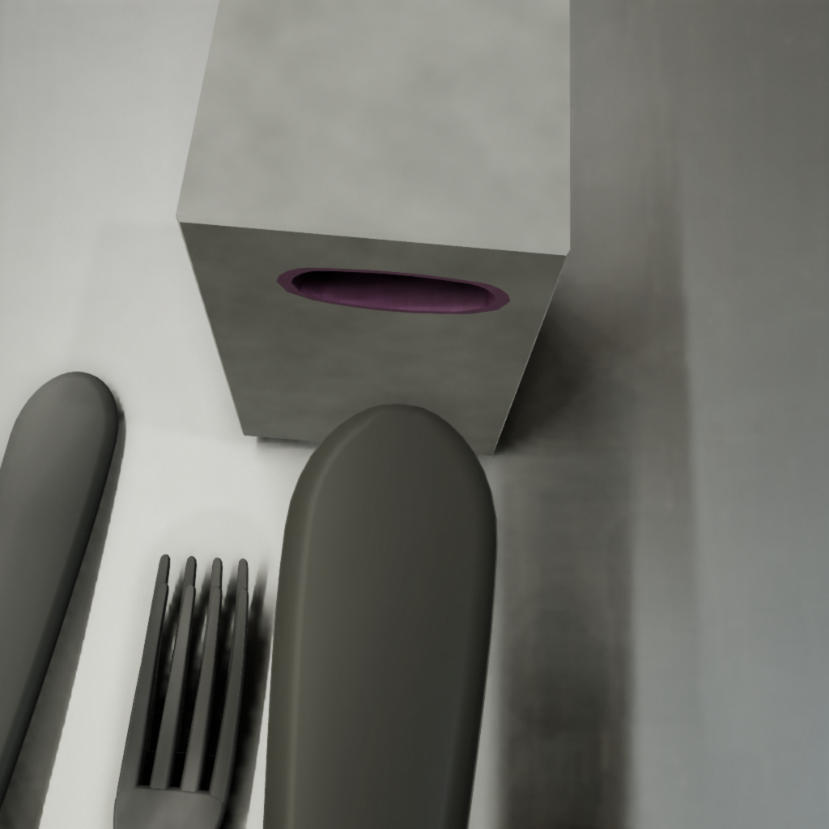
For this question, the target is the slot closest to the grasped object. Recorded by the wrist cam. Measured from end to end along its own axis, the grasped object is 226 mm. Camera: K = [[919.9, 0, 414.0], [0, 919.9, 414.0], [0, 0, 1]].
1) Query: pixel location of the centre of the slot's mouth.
[393, 292]
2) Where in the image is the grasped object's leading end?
[404, 405]
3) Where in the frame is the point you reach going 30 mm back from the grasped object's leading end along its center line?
[371, 720]
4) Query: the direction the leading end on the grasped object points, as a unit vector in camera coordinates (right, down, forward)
[0.09, -0.92, 0.39]
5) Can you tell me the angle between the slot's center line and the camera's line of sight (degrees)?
59°
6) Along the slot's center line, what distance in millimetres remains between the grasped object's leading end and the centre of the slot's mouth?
14.4 mm
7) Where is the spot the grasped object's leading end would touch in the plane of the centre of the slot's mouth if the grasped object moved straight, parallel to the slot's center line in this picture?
[413, 281]
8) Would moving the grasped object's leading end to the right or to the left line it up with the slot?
left
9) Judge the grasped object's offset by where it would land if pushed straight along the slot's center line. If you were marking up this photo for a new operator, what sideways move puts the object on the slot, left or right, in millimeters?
Left, 2.1 mm
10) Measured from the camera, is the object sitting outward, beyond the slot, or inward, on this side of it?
Inward
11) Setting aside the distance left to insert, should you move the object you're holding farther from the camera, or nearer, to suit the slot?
Farther
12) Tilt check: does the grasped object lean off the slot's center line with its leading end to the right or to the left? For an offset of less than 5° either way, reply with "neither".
neither
